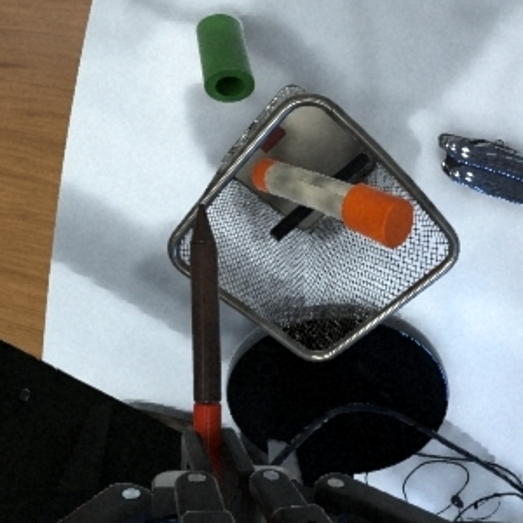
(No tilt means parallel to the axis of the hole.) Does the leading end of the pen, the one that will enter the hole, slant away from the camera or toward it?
toward
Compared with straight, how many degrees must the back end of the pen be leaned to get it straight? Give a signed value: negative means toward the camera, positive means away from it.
-12°
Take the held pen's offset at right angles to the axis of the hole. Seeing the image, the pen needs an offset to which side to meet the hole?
The right
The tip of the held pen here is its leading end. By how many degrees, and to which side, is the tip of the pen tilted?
3° to the right
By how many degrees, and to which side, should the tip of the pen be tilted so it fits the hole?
3° to the left
